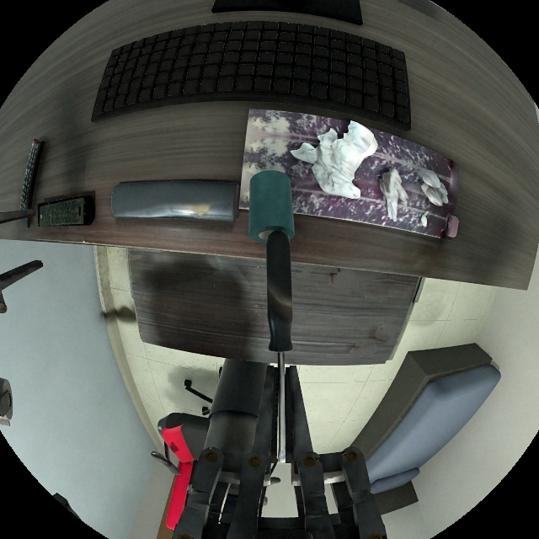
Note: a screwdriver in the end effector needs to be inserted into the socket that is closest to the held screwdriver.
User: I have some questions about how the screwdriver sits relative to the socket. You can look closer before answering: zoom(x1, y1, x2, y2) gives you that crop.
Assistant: zoom(200, 190, 350, 340)
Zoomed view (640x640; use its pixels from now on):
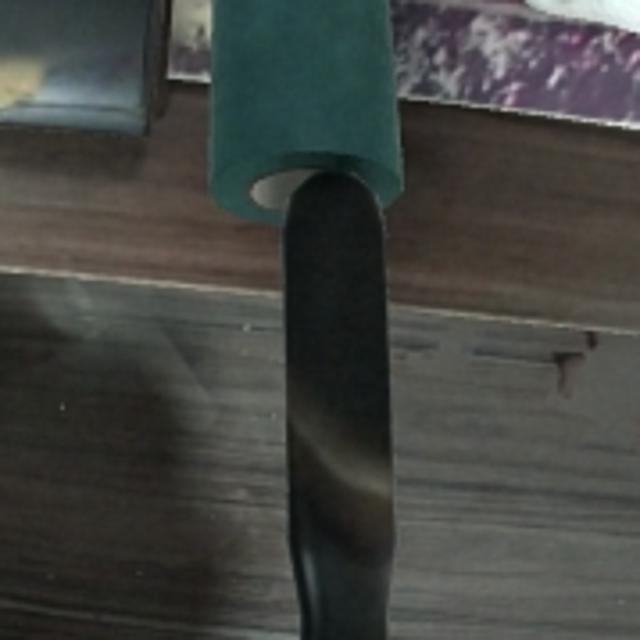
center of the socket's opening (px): (306, 192)
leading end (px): (331, 174)
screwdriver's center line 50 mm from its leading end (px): (339, 456)
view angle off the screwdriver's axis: 68°
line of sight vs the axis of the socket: 67°
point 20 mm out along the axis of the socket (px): (309, 294)
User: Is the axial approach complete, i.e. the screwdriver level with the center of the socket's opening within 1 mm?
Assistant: yes
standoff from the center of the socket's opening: 0.1 mm
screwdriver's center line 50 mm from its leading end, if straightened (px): (341, 455)
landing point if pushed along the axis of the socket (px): (331, 173)
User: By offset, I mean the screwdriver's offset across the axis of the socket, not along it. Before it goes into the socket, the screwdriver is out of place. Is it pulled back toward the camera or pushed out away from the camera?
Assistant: Pulled back
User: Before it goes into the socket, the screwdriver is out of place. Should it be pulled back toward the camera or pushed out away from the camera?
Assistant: Pushed out
